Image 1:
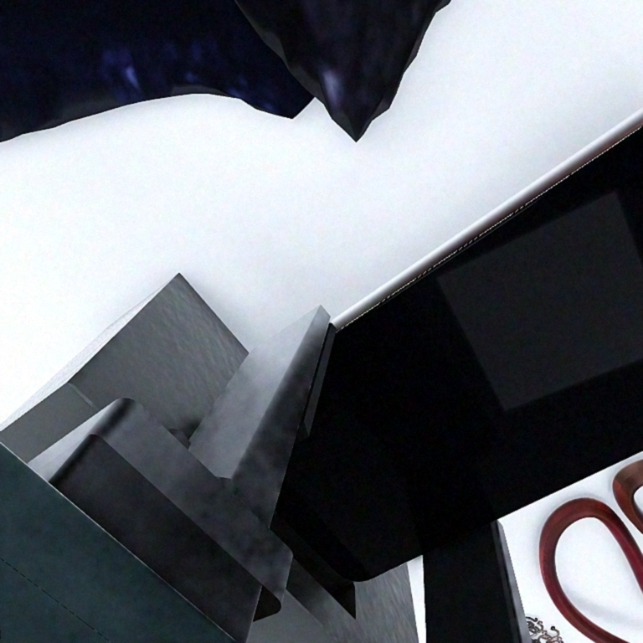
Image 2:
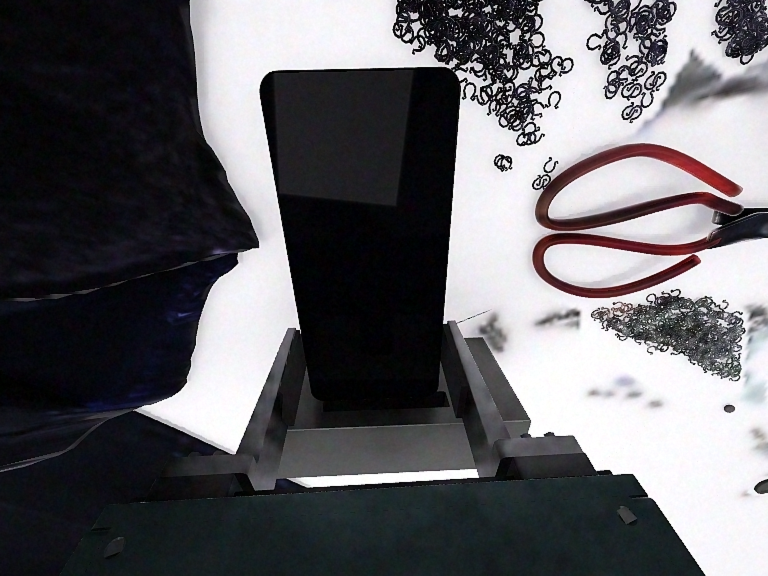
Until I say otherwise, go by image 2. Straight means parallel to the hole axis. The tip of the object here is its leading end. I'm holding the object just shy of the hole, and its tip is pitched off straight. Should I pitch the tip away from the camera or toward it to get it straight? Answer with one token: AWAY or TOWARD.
TOWARD

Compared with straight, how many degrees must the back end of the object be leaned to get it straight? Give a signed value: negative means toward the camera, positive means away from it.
+2°

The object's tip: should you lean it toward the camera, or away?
toward

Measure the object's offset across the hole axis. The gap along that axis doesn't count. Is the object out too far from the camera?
Yes

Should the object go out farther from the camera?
No

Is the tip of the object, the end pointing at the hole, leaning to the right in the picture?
Yes

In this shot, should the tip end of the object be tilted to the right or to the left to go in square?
It should be tilted to the left.

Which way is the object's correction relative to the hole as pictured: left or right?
Right
